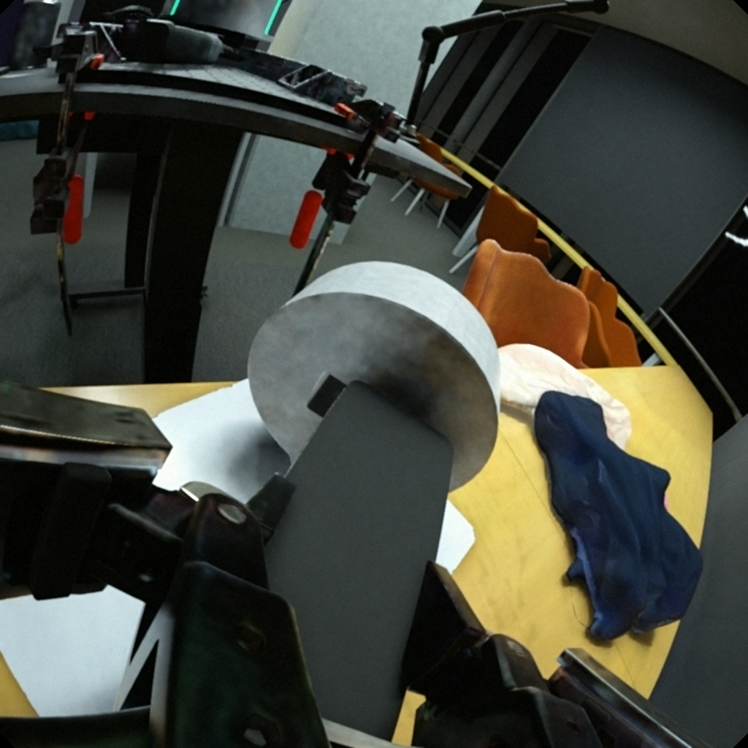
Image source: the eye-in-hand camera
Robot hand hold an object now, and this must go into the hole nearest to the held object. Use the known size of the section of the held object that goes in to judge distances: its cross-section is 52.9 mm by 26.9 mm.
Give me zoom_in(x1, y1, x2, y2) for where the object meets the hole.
zoom_in(170, 280, 590, 700)
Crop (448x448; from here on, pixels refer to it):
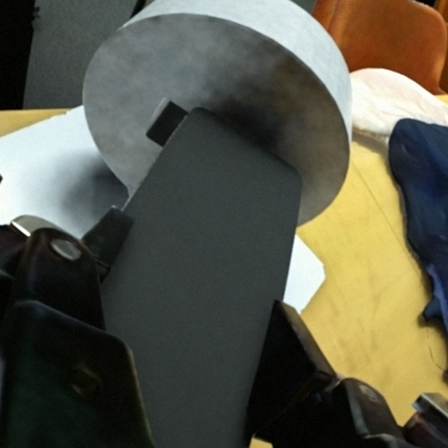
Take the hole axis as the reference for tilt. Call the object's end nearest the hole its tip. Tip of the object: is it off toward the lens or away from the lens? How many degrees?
Away from the lens, 6.7°
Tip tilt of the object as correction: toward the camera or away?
As correction, the tip should be tilted 6.7° toward the camera.
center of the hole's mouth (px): x=203, y=149
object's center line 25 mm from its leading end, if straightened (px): x=215, y=203
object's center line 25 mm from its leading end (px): x=218, y=199
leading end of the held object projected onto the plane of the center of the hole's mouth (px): x=241, y=143
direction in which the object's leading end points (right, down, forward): [0.27, -0.47, 0.84]
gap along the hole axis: 9.2 mm
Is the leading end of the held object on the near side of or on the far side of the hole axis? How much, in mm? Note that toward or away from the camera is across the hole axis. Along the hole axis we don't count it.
13.0 mm to the near side
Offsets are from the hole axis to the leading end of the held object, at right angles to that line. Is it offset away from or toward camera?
Toward
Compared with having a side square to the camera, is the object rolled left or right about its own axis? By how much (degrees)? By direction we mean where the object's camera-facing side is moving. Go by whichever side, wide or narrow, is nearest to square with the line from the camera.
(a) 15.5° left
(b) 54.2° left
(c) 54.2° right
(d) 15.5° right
d
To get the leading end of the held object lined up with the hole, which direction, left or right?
left
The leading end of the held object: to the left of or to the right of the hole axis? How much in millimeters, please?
13.7 mm right
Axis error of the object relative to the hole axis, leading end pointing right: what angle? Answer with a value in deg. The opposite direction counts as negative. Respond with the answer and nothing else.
-0.4
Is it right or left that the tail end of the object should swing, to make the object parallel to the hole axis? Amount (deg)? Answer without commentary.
0.4° left
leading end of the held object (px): x=235, y=158
